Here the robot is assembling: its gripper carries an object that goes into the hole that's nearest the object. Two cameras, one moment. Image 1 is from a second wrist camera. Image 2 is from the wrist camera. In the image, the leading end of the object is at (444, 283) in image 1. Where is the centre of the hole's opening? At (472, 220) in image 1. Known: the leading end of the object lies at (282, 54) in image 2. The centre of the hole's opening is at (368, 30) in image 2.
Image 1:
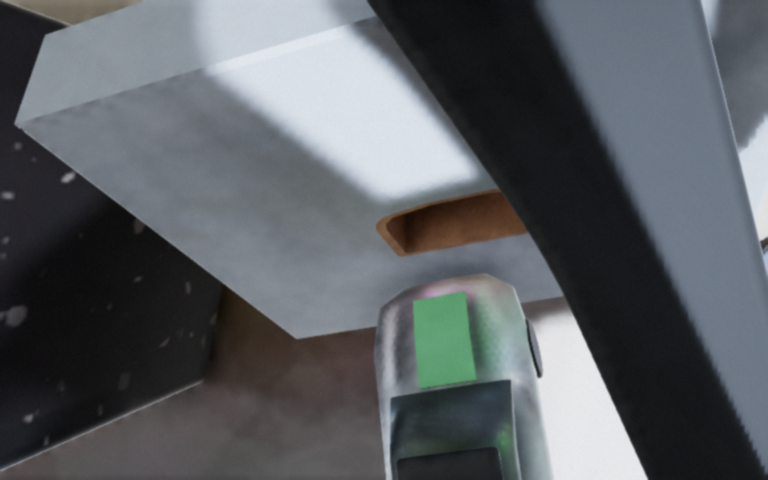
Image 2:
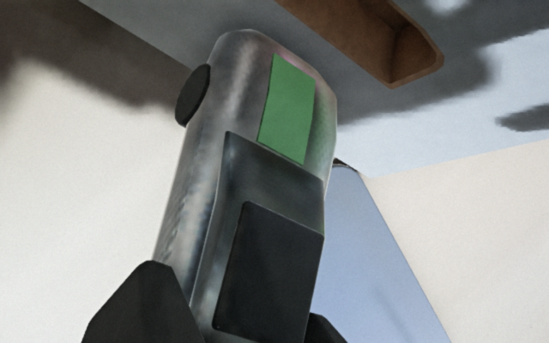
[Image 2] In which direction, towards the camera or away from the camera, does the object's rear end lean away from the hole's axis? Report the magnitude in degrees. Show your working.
If it were straight, the object would be seen about 56° from end-on
It's seen about 60° from end-on
Its rear end leans 60 - 56 = 4° away from the camera, so its leading end points towards the camera
=> away, 4°
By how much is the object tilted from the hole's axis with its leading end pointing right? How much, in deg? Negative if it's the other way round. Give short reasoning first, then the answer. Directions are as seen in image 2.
Leading end at (282, 54)
30 mm back along its center line: (235, 244)
If it were straight, that would be at (239, 241)
The difference has a component of 5.1 px left
At about 7.49 px/mm, that's 5.1 / 7.49 = 0.7 mm
Its rear end leans asin(0.7 / 30) = 1° that way, so its leading end points right
=> 1
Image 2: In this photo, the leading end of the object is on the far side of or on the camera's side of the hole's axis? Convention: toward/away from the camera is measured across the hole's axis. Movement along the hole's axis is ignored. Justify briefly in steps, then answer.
Image 2: leading end at (282, 54), hole at (368, 30)
Image 1: leading end at (444, 283), hole at (472, 220)
Let g be the gap along the axis, d the offset away from image 2's camera, and s the offset to the right in image 2
s ≈ -11.8 mm
In image 2 it looks 5.1 mm out along the axis: 0.8 g + 0.6 d + 0.05 s = 5.1
In image 1 it looks -5.8 mm across the axis (right is positive): 0.73 d + 0.68 s = -5.8
Solving: g = 4.8 mm, d = 3.0 mm
=> far side
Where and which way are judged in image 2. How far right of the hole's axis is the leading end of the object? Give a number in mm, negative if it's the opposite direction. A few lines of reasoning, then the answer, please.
Leading end at (282, 54), hole at (368, 30)
Gap along the axis ≈ 4.8 mm
Pushed straight in, it lands at (288, 28)
Its miss has a component of 78.5 px left
Scale that way ≈ 6.63 px/mm
Offset = 78.5 / 6.63 = 11.8 mm
=> -11.8
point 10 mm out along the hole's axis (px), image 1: (480, 280)
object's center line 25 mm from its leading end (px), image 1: (465, 443)
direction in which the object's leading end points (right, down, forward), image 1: [-0.08, -0.89, 0.45]
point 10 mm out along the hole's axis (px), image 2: (358, 87)
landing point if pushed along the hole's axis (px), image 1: (441, 258)
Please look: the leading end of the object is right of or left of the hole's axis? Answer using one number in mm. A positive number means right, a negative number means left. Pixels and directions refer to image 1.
-5.4
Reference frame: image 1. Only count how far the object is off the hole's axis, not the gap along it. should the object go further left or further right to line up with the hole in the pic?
further right
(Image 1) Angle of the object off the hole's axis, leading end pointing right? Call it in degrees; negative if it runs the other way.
-2
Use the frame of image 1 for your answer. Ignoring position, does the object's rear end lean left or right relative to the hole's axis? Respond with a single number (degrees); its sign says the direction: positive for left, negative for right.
-2
